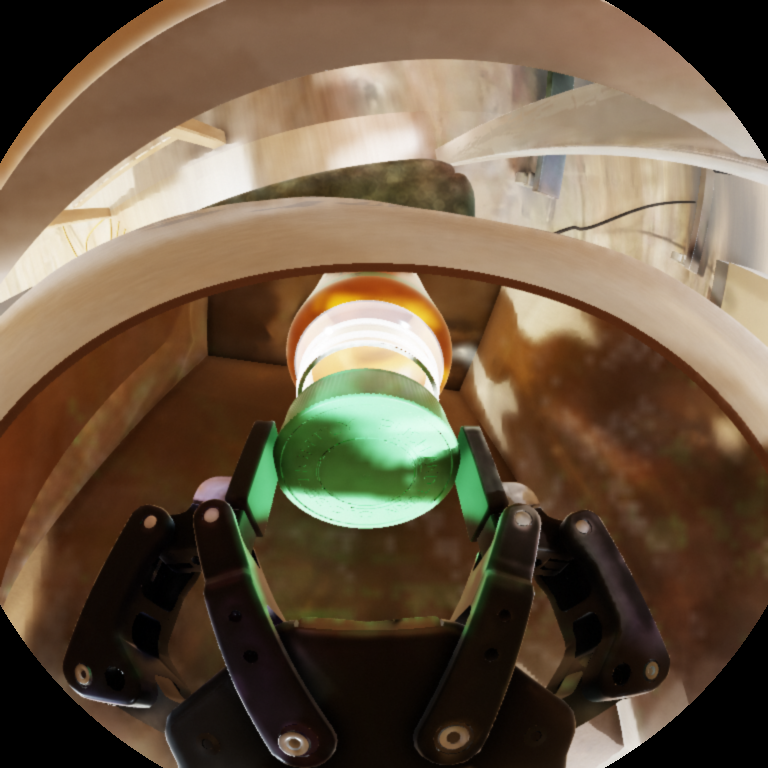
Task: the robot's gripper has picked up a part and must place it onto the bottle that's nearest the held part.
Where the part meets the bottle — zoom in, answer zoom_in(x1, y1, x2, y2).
zoom_in(190, 300, 430, 540)
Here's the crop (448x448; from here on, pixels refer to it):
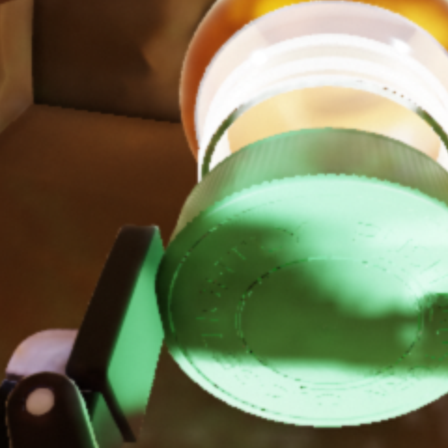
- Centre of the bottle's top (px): (331, 202)
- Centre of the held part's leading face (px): (328, 267)
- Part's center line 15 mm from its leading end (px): (329, 314)
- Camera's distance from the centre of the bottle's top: 12.9 cm
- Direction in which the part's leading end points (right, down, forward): [-0.06, -0.49, 0.87]
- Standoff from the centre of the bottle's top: 11 mm
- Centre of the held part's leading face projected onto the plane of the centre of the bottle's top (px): (329, 235)
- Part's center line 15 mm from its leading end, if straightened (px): (327, 317)
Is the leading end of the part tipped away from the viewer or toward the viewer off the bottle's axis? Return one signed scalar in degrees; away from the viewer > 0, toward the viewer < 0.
3
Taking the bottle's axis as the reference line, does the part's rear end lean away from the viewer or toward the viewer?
Toward
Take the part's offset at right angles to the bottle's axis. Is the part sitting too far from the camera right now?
Yes
